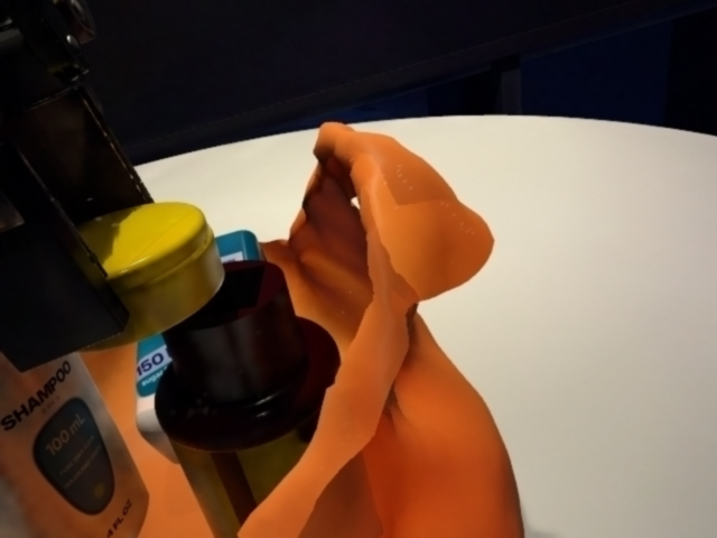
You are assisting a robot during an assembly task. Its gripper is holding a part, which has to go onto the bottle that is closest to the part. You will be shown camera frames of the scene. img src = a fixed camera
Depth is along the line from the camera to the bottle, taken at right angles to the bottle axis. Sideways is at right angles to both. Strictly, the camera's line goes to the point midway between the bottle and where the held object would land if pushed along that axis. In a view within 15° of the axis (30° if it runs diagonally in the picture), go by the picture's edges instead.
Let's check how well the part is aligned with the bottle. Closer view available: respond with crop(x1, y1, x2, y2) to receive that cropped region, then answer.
crop(0, 50, 430, 480)
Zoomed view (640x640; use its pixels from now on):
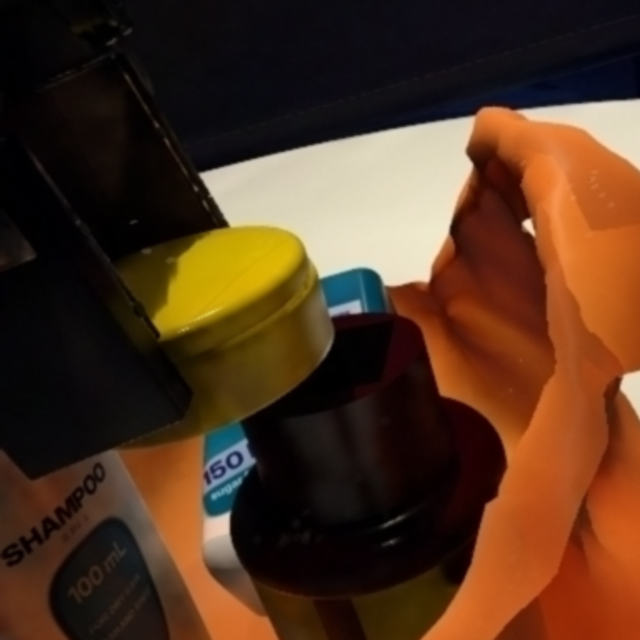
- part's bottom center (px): (204, 368)
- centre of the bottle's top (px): (327, 359)
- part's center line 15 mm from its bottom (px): (164, 280)
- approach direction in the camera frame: [0.18, 0.87, 0.47]
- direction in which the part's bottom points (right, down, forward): [0.20, 0.86, 0.47]
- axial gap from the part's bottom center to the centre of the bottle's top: 8.1 mm
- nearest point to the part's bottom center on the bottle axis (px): (312, 317)
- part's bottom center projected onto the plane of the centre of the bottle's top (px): (223, 412)

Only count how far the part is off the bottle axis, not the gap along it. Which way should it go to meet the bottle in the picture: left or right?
Right

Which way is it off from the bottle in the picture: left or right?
Left

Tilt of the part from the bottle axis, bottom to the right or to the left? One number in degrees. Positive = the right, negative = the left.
+1.1

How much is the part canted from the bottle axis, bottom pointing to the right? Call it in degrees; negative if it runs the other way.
+1.1

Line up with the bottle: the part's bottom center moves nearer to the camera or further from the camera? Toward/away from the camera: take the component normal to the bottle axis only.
further

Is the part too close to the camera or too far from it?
Too close
